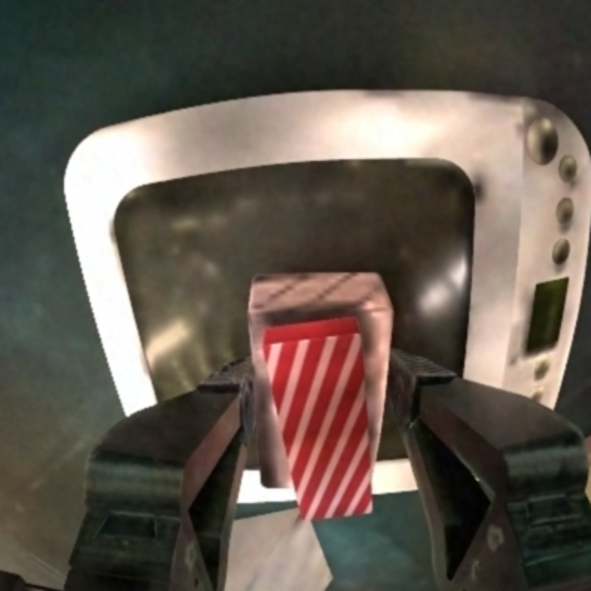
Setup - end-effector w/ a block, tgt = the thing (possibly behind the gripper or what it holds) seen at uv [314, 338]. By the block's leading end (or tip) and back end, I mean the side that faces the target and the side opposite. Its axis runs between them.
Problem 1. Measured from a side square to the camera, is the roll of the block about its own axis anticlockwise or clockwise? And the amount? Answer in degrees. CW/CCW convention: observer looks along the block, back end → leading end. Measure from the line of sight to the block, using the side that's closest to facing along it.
5° clockwise
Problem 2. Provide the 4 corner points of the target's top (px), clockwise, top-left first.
(51, 136), (537, 94), (490, 480), (159, 505)
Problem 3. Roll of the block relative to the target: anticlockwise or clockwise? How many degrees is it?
5° clockwise
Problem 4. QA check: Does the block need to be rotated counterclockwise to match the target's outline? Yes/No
Yes
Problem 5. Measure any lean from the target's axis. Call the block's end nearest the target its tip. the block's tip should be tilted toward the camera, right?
no
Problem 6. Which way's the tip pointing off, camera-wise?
Toward the camera.
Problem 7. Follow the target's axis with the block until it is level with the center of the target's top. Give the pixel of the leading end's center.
(315, 357)
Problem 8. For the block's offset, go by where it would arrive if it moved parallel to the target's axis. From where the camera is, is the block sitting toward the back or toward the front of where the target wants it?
back
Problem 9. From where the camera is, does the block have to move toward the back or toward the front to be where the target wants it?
front
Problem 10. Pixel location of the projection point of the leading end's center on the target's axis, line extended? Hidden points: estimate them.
(315, 351)
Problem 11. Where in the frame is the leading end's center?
(316, 371)
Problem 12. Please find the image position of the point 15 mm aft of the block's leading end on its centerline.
(318, 401)
